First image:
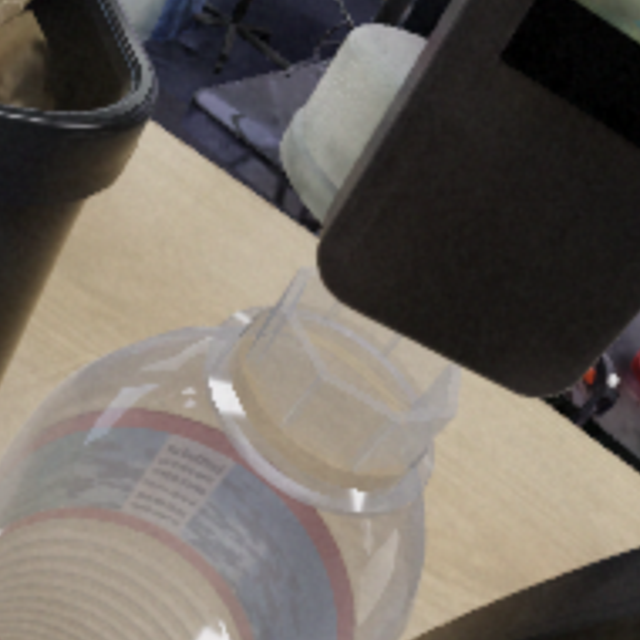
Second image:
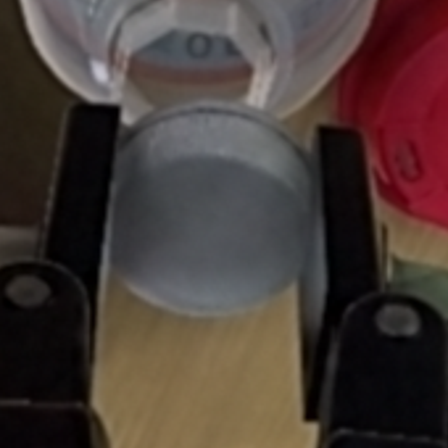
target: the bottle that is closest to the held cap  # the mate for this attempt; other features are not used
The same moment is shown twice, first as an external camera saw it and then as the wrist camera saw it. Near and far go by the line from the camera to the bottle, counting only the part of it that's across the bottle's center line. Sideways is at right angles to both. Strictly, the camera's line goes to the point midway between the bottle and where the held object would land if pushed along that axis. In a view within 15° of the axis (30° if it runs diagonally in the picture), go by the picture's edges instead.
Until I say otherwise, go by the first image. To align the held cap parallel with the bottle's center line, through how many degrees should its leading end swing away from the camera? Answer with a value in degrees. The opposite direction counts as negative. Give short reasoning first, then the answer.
If it were straight, the held cap would be seen about 68° from end-on
It's seen about 68° from end-on
Its tail end leans 68 - 68 = 0°
Final answer: 0
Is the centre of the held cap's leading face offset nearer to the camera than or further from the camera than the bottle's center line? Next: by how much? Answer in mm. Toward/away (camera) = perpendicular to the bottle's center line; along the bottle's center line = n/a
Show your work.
The first image: leading end at (419, 215), bottle at (377, 338)
The second image: leading end at (209, 186), bottle at (189, 89)
Let g be the gap along the axis, d the offset away from the first image's camera, and s the offset to the right in the first image
s ≈ -4.1 mm
In the first image it looks 11.2 mm out along the axis: 0.85 g + 0.53 d + 0.02 s = 11.2
In the second image it looks 3.4 mm across the axis (right is positive): -0.94 d + 0.33 s = 3.4
Solving: g = 16.4 mm, d = -5.1 mm
Final answer: 5.1 mm nearer
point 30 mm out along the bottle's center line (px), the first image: (546, 115)
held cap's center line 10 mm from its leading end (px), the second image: (207, 229)
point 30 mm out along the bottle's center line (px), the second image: (183, 209)
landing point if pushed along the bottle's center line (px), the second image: (211, 123)
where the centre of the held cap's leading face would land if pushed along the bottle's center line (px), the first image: (331, 335)
